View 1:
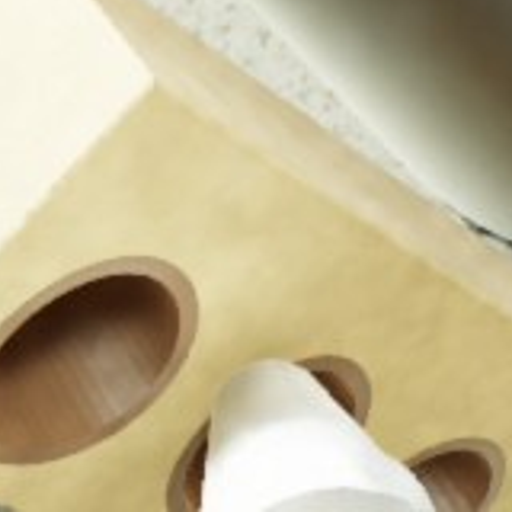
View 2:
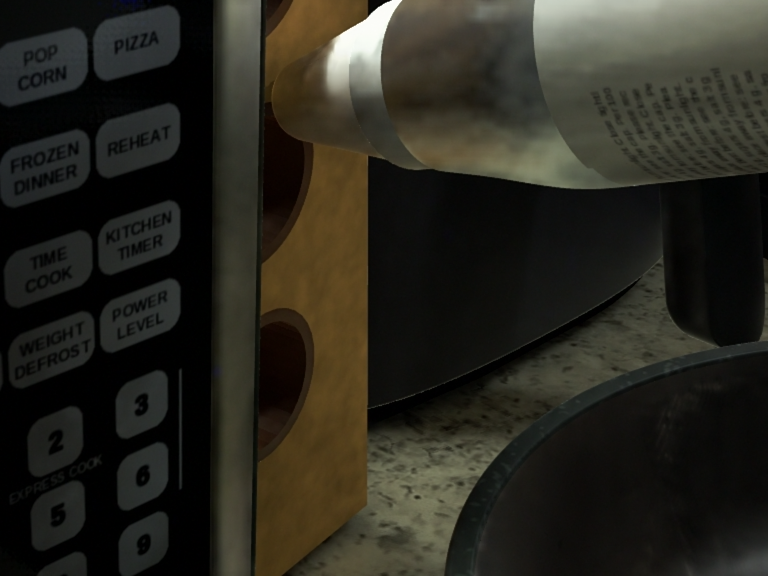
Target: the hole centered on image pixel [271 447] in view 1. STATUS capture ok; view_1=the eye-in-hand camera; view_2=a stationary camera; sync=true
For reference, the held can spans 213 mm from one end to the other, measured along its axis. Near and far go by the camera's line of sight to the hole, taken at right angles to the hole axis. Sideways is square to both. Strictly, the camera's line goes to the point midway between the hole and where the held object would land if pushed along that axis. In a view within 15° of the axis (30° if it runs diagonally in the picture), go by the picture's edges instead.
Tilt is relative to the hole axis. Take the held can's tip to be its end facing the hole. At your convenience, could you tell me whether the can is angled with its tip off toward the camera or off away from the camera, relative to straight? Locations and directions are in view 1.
Away

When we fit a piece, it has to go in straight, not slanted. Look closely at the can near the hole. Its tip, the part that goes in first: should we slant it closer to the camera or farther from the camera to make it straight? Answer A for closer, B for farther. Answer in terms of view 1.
A

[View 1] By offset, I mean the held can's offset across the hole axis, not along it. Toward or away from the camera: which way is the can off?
Toward the camera

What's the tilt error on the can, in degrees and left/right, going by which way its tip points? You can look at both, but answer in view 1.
10.5° right
